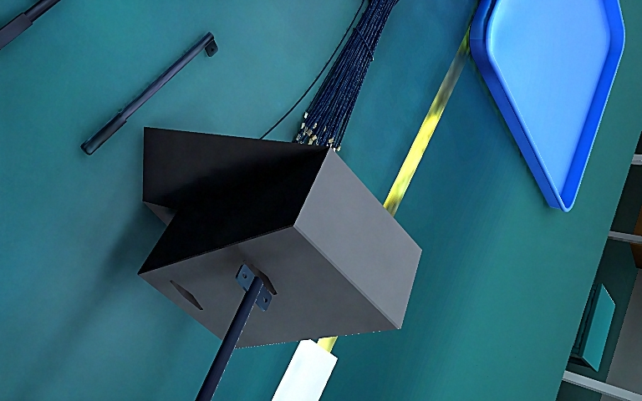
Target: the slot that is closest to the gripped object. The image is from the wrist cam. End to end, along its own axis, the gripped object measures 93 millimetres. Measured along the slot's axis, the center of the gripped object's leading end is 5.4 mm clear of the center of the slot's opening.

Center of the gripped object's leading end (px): [258, 280]
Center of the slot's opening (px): [261, 277]
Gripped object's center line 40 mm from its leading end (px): [214, 375]
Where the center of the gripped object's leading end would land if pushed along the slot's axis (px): [263, 268]
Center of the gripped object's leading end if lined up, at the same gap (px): [255, 289]
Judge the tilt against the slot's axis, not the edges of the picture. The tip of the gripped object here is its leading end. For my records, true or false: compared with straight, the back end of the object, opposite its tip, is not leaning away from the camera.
True
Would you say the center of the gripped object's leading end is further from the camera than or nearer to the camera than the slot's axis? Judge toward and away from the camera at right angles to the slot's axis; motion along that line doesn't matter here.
Nearer
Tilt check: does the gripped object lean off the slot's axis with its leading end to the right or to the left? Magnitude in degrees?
Left, 0.8°
